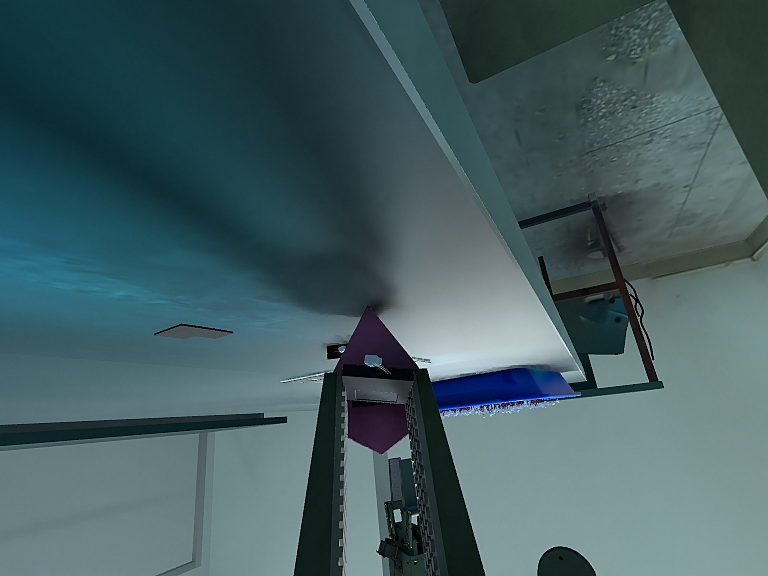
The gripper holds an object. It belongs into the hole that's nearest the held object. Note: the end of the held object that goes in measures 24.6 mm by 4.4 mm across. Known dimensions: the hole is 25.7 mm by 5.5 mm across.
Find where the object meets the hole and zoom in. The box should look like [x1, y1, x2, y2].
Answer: [330, 310, 440, 420]
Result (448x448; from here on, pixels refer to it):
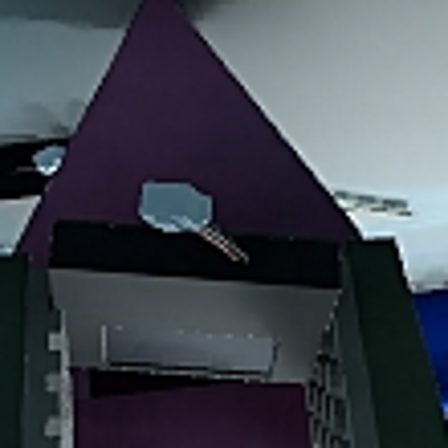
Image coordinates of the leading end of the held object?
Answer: (188, 353)
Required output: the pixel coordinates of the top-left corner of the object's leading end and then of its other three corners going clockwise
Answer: (69, 322), (310, 340), (309, 384), (64, 366)
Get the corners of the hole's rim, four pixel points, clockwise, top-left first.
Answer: (67, 346), (309, 318), (315, 373), (71, 400)
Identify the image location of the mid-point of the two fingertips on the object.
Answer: (189, 350)
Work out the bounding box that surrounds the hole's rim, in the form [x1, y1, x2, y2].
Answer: [67, 318, 315, 400]
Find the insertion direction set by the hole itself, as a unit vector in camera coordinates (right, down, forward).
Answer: [0.06, 0.33, 0.94]
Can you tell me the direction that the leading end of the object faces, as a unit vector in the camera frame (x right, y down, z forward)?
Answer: [-0.04, 0.52, 0.85]
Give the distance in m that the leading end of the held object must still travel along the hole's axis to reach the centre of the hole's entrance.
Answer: Unclear from nearly end-on: about 0.000 to 0.012 m. A look from the side would settle it.
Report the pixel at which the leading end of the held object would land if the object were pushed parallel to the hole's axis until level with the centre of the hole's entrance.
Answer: (193, 356)
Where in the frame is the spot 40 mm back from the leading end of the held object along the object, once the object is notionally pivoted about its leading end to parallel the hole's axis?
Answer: (145, 324)
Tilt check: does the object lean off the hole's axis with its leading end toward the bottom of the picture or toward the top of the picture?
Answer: Down
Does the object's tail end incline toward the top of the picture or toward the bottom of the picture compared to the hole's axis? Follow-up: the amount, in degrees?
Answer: Up, 12 degrees
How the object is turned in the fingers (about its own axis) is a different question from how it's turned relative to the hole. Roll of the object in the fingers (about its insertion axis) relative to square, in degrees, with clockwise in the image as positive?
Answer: 7°
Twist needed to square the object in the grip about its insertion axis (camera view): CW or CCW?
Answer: CCW
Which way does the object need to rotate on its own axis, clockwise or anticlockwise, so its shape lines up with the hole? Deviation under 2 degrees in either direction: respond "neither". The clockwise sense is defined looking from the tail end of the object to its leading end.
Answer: Anticlockwise
